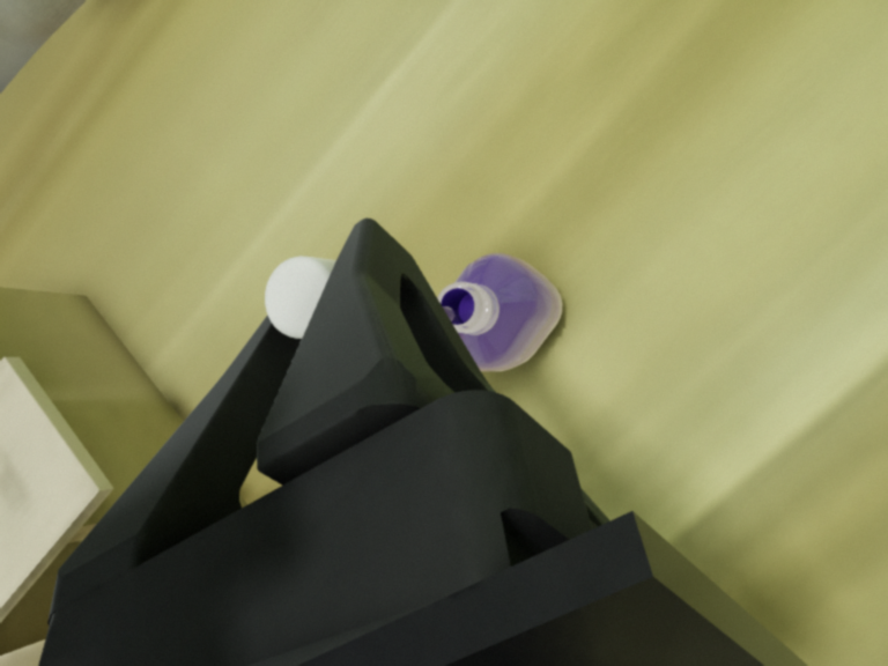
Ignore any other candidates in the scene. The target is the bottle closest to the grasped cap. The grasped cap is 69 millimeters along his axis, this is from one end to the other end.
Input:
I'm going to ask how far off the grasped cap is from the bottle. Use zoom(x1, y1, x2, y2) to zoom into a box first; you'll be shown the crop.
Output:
zoom(400, 250, 520, 370)
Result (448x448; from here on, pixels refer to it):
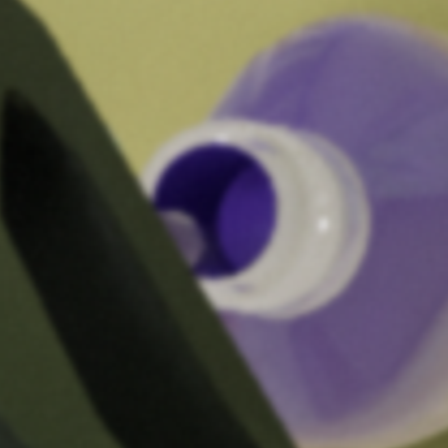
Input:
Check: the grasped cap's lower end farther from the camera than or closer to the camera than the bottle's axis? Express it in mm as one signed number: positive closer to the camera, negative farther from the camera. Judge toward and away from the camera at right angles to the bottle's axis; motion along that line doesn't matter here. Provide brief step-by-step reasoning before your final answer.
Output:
Leading end at (182, 244), bottle at (212, 210)
Gap along the axis ≈ 8.2 mm
Pushed straight in, it lands at (228, 251)
Its miss has a component of 22.0 px closer to the camera
Scale that way ≈ 13.78 px/mm
Offset = 22.0 / 13.78 = 1.6 mm
So: +1.6
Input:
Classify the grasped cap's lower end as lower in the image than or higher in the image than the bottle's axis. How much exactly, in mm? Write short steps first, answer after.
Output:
Leading end at (182, 244), bottle at (212, 210)
Gap along the axis ≈ 8.2 mm
Pushed straight in, it lands at (228, 251)
Its miss has a component of 37.1 px down in the image
Scale that way ≈ 14.81 px/mm
Offset = 37.1 / 14.81 = 2.5 mm
So: lower, 2.5 mm
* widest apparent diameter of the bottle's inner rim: 133 px
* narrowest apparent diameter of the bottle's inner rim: 122 px
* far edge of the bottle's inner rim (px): (151, 201)
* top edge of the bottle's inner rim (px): (223, 144)
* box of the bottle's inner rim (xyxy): [151, 144, 274, 276]
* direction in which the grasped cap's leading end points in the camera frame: [0.38, 0.03, 0.92]
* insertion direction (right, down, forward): [0.38, 0.04, 0.93]
